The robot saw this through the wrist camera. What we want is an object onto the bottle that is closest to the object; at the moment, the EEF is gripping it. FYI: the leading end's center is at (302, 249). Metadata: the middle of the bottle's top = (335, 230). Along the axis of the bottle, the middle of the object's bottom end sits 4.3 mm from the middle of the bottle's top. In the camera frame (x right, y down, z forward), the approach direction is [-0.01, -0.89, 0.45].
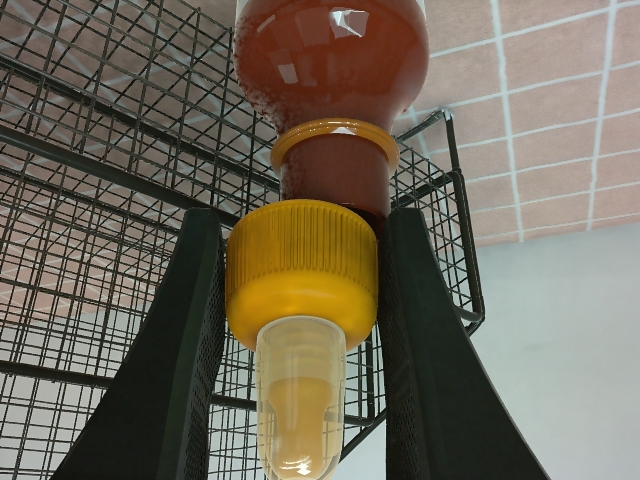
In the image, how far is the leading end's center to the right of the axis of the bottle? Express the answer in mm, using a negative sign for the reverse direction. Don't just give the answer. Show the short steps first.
Leading end at (302, 249), bottle at (335, 230)
Gap along the axis ≈ 4.3 mm
Pushed straight on, it lands at (302, 231)
Its miss has a component of 33.0 px left
Scale that way ≈ 4.54 px/mm
Offset = 33.0 / 4.54 = 7.3 mm
So: -7.3
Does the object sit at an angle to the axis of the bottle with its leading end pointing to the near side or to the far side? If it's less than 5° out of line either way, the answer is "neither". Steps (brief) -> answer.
If it were straight, the object would be seen about 64° from end-on
It's seen about 52° from end-on
Its back end leans 64 - 52 = 12° to the near side, so its leading end points to the far side
So: Far side
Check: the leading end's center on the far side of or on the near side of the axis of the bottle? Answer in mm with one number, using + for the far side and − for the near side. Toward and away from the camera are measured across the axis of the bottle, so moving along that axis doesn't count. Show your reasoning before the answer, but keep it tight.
Leading end at (302, 249), bottle at (335, 230)
Gap along the axis ≈ 4.3 mm
Pushed straight on, it lands at (302, 231)
Its miss has a component of 0.8 px to the far side
Scale that way ≈ 2.12 px/mm
Offset = 0.8 / 2.12 = 0.4 mm
So: 0.4
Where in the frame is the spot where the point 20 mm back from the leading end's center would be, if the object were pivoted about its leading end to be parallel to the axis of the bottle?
(301, 338)
